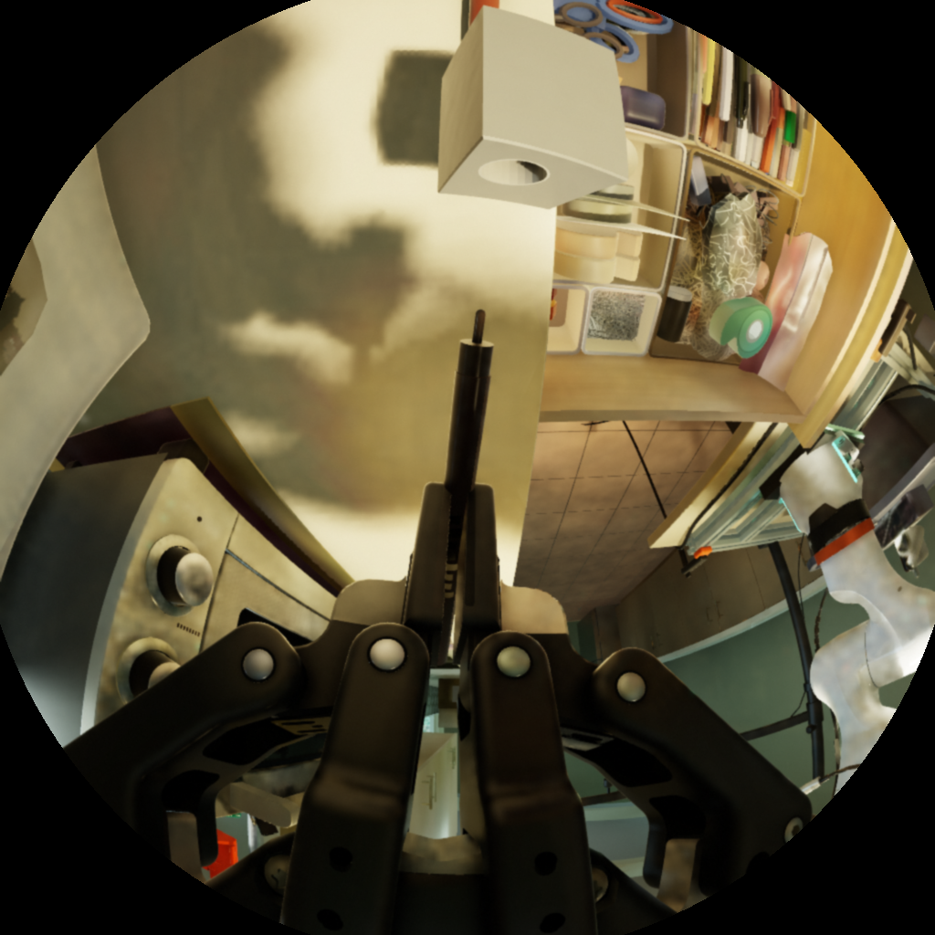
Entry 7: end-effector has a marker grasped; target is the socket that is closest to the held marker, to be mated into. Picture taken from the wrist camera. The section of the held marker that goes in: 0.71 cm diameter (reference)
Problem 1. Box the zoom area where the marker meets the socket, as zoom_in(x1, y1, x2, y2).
zoom_in(260, 140, 660, 540)
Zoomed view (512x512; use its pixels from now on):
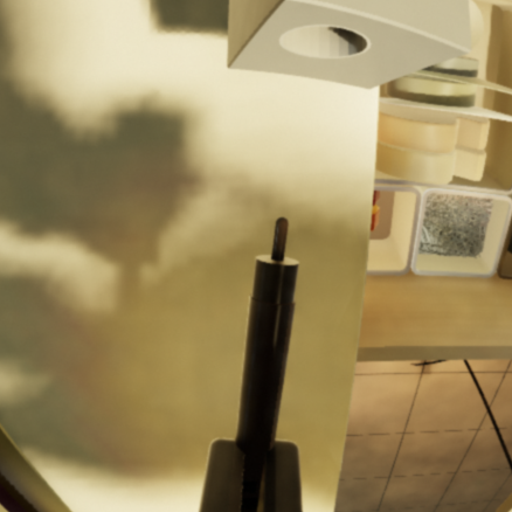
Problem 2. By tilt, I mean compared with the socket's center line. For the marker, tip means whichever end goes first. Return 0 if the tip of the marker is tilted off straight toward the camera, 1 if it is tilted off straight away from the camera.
0
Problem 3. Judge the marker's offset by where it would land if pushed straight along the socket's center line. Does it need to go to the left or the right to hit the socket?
right
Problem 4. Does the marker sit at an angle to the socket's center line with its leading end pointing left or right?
Right
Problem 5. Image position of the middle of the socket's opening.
[325, 42]
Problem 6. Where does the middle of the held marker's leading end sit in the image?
[282, 216]
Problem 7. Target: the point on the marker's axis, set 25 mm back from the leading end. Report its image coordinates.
[263, 372]
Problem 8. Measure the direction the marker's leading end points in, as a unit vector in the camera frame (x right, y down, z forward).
[0.11, -0.84, -0.53]
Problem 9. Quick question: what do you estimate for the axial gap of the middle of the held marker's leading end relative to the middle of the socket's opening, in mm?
27.5
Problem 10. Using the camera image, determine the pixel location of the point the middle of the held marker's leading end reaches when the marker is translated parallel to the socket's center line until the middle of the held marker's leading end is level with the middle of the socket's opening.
[285, 40]
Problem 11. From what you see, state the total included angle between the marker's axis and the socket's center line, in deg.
8.4
